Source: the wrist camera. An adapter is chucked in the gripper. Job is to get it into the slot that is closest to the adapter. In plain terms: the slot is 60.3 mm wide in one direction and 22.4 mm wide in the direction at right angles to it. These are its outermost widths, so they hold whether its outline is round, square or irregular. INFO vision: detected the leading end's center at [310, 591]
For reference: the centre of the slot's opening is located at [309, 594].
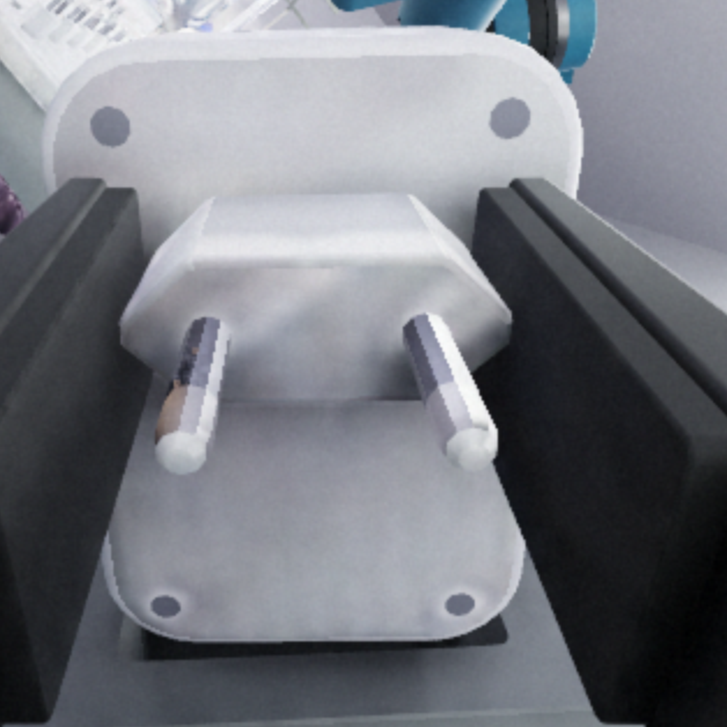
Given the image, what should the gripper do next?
Twist the adapter 4° counterclockwise, as seen from its tail end. Shift the adapter 2 mm away from the camera. Then slide it straight in.
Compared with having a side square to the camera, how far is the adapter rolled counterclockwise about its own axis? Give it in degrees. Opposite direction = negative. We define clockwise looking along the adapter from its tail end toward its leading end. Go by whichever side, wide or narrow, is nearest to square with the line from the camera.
1
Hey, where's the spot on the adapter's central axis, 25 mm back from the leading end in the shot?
[309, 464]
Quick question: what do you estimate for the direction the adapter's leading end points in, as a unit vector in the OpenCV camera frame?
[0.02, 0.92, 0.38]
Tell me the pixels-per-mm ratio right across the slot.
6.0
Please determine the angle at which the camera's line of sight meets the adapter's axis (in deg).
44
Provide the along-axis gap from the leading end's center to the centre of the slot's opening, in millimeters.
3
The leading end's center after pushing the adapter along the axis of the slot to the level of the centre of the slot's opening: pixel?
[310, 604]
